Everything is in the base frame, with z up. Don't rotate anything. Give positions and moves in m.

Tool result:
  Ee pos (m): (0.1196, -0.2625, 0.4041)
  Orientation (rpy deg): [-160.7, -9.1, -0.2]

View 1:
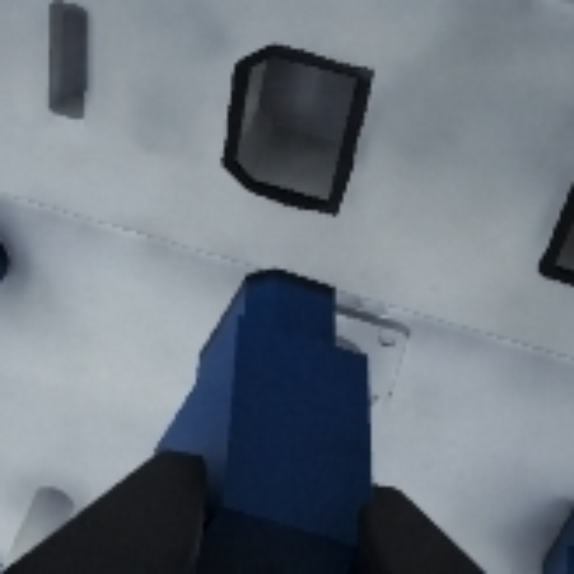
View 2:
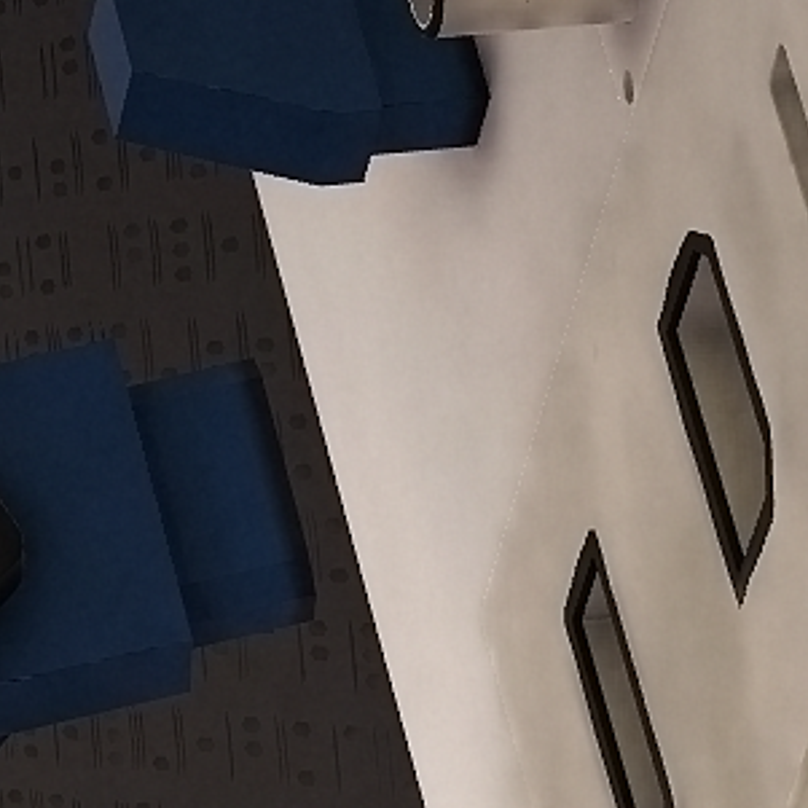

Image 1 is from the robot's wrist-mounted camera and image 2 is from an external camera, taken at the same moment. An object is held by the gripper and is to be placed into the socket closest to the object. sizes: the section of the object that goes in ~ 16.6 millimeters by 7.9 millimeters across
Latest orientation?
[-160.7, -9.1, -0.2]
